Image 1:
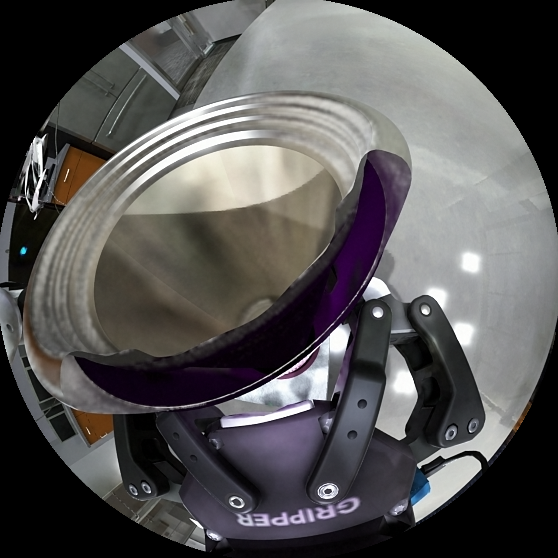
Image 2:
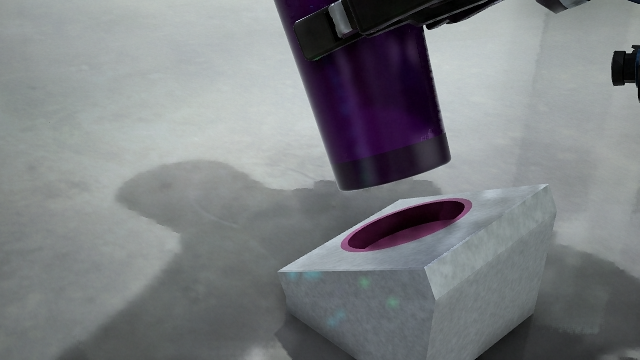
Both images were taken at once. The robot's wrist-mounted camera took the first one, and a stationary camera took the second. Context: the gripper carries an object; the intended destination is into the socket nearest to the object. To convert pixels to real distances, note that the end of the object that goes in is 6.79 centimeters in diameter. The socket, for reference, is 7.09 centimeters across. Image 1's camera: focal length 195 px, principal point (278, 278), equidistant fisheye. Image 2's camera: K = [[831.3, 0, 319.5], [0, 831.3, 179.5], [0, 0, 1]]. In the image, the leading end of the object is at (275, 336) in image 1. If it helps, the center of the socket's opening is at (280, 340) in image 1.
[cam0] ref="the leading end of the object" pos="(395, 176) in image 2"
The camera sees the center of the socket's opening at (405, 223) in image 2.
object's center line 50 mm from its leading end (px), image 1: (263, 320)
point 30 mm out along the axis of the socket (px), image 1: (272, 334)
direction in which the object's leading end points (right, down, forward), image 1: [0.13, 0.48, 0.87]
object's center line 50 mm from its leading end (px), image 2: (372, 92)
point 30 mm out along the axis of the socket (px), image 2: (389, 175)
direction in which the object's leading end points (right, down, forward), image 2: [0.27, 0.96, 0.07]
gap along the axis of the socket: 28.4 mm
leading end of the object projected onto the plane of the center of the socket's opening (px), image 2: (410, 221)
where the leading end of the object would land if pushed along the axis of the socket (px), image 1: (283, 341)
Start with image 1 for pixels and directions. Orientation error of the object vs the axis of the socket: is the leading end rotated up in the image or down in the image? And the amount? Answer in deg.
down, 1 deg
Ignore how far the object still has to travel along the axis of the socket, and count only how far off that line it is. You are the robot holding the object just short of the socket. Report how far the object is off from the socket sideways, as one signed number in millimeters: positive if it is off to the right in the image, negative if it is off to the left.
+2.7 mm
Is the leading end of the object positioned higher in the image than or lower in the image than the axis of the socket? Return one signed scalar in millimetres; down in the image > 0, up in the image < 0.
1.9
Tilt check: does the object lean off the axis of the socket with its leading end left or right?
left
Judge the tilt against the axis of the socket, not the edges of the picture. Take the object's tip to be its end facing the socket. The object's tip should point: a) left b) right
b
